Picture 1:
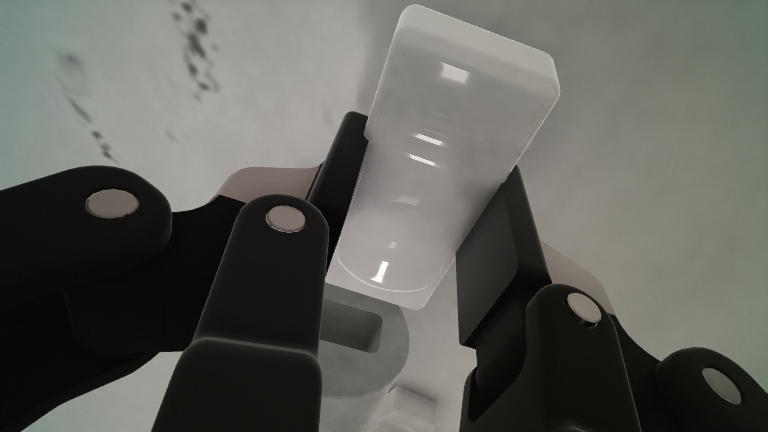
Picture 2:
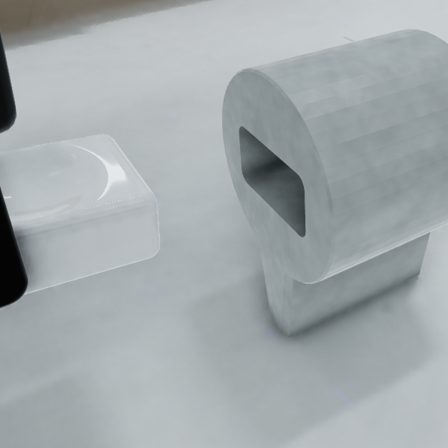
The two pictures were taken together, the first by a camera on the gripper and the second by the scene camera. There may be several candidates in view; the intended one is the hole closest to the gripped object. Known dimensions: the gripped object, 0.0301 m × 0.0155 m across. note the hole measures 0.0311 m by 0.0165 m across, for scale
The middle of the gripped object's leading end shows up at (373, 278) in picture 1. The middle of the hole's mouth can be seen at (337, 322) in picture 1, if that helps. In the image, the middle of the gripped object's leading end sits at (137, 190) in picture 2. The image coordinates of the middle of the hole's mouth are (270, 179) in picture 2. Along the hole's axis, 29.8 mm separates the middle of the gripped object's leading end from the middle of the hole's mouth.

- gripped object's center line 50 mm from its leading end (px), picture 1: (439, 136)
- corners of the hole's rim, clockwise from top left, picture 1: (298, 291), (383, 315), (379, 355), (285, 330)
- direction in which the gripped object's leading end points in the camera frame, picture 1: [-0.28, 0.68, 0.68]
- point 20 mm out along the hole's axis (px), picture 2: (190, 206)
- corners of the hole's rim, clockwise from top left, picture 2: (237, 121), (304, 180), (305, 242), (242, 178)
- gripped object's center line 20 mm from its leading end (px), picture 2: (37, 213)
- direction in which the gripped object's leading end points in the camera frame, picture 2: [0.83, -0.20, 0.52]
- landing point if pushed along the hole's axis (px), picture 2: (260, 151)
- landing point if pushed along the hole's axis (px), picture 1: (346, 339)

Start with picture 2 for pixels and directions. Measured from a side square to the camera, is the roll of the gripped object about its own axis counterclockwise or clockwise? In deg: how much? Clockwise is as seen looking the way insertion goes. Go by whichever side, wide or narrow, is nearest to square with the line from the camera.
clockwise, 35°

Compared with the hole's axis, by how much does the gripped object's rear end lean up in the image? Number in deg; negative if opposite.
5

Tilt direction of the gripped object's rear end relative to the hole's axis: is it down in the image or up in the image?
up

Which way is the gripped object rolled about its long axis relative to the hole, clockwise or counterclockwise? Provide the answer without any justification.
clockwise

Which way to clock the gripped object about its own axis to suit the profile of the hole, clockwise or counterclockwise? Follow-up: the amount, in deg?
counterclockwise, 2°

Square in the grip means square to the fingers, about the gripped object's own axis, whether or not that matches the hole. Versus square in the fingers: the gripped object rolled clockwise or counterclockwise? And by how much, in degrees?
clockwise, 1°

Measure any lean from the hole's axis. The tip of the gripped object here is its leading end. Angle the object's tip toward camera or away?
toward

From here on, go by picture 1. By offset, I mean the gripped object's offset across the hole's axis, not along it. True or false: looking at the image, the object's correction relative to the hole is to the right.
False

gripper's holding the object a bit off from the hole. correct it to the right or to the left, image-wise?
to the left
